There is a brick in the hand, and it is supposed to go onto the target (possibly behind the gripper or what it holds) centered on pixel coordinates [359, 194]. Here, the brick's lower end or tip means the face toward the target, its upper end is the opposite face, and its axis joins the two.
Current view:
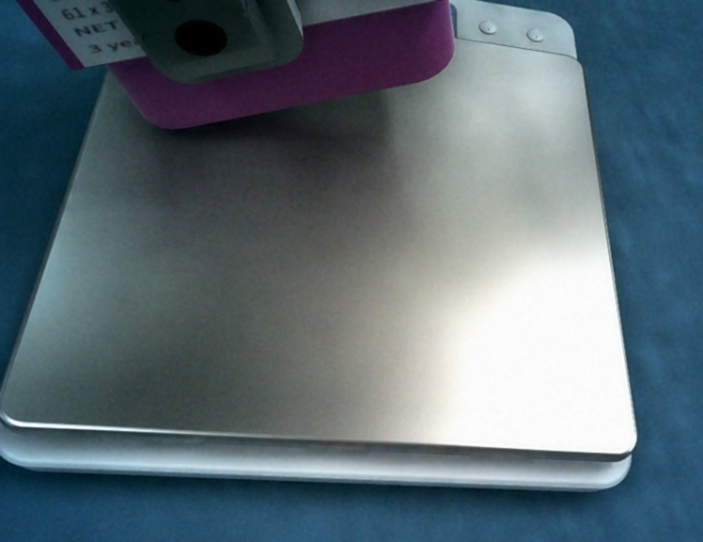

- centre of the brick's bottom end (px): [295, 49]
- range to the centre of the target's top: 14.6 cm
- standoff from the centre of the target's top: 12 mm
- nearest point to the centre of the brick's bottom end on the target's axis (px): [365, 152]
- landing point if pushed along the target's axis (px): [294, 95]

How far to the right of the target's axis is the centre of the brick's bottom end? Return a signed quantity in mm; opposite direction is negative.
-14

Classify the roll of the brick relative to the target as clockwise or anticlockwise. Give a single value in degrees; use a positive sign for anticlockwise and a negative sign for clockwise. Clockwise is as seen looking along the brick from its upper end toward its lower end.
10

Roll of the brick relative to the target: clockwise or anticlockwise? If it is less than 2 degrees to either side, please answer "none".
anticlockwise

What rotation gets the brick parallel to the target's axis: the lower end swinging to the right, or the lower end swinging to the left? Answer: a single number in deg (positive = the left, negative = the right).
16

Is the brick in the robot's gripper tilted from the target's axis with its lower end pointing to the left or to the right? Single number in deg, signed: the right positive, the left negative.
16

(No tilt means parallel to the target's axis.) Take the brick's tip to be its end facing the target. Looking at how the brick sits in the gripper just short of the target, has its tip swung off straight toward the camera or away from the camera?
Its tip has swung 6° away from the camera.

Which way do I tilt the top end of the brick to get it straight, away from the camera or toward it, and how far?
Away from the camera, 6 degrees

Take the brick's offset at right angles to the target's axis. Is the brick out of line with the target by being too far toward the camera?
No
